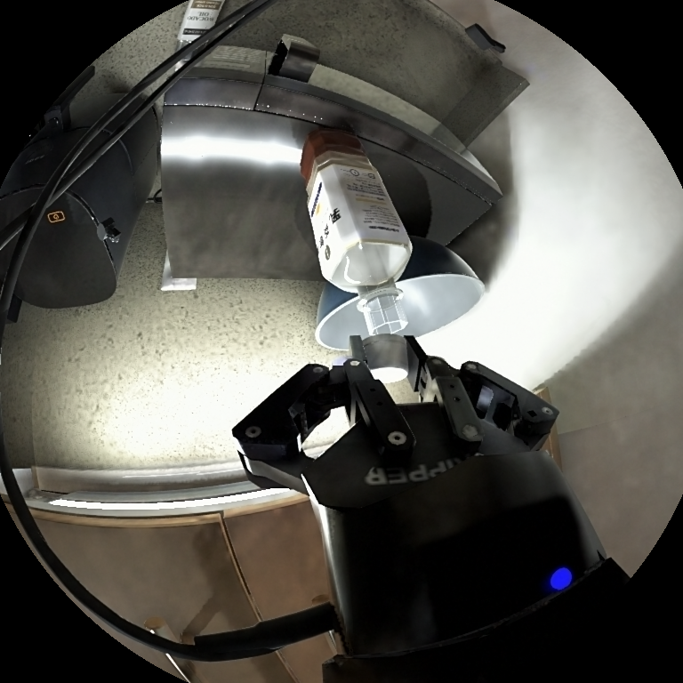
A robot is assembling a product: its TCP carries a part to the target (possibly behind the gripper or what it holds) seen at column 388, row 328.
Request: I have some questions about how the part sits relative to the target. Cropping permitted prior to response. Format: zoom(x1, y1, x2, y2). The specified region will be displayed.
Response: zoom(330, 290, 430, 390)
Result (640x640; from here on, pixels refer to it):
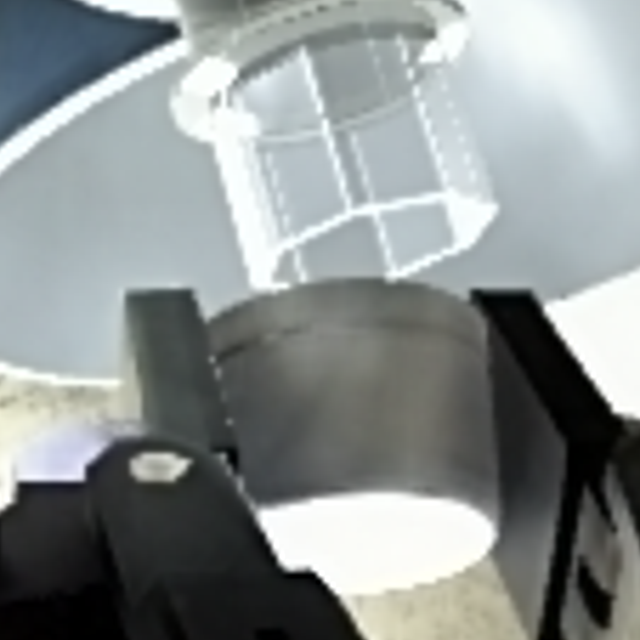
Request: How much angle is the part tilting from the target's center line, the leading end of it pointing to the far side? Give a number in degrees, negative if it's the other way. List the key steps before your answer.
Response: If it were straight, the part would be seen about 76° from end-on
It's seen about 64° from end-on
Its tail end leans 76 - 64 = 12° to the near side, so its leading end points to the far side
Answer: 12
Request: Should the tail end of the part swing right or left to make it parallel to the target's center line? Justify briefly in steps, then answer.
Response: Leading end at [335, 348]
20 mm back along its center line: [351, 531]
If it were straight, that would be at [384, 535]
The difference has a component of 29.9 px left
At about 10.04 px/mm, that's 29.9 / 10.04 = 3.0 mm
Its tail end leans asin(3.0 / 20) = 9° that way, so its leading end points right
Answer: right
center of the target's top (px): [373, 248]
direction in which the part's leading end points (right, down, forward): [-0.01, -0.89, 0.45]
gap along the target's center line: 8.4 mm
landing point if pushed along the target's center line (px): [314, 273]
